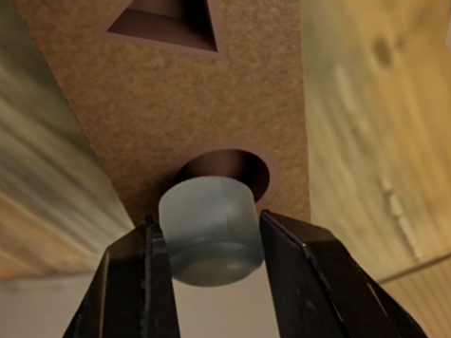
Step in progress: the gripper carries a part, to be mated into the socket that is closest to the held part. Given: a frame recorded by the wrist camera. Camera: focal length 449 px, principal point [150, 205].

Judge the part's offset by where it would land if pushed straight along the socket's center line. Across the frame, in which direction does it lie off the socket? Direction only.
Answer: left
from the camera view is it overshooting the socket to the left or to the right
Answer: to the left
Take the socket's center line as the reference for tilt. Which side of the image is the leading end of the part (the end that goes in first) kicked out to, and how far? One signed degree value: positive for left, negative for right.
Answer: -4°
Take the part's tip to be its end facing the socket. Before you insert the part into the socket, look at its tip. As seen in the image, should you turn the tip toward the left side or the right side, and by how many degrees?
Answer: The left side, 4 degrees
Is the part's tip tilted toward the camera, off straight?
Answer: Yes.
